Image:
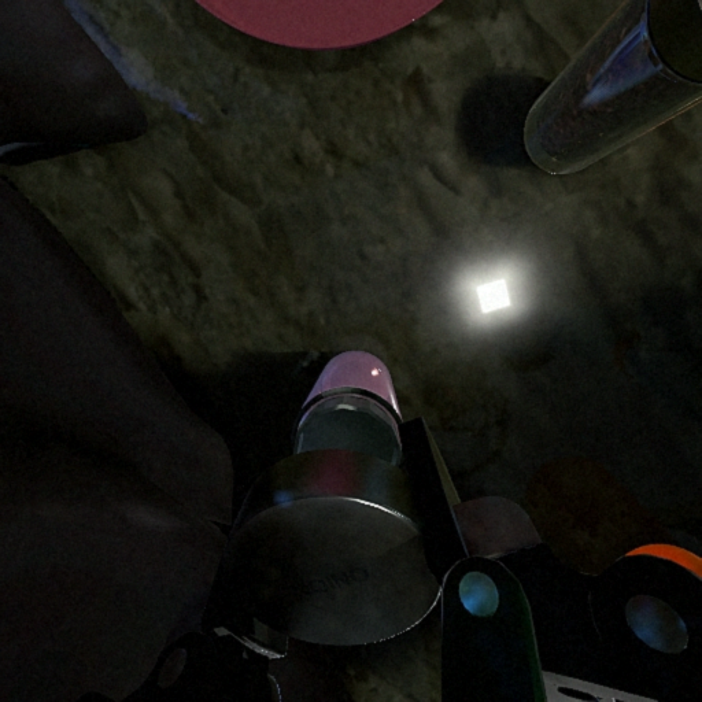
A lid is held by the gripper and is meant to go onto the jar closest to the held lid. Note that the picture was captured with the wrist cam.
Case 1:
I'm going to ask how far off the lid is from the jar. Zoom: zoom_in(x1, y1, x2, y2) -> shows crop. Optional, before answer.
zoom_in(120, 282, 540, 702)
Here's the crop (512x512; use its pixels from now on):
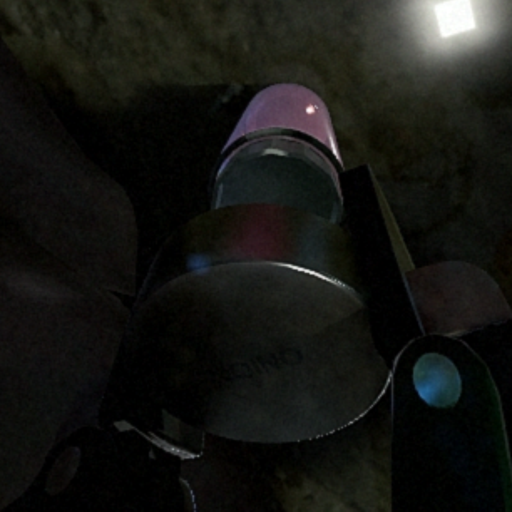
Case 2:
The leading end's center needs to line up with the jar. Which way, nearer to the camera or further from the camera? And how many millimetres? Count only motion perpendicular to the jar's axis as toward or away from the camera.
Further, 2.4 mm
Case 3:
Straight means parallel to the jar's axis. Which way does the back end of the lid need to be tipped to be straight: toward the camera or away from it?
The back end needs to be tipped toward the camera.
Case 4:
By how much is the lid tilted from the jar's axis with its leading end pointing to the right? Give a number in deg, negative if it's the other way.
-2
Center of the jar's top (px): (275, 212)
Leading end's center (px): (263, 296)
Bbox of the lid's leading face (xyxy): [149, 202, 379, 372]
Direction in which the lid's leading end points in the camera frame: [0.04, -0.37, 0.93]
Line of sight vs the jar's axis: 28°
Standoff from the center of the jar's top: 36.6 mm
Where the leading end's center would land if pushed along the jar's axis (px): (276, 204)
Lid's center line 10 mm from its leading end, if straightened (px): (258, 338)
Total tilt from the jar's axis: 11°
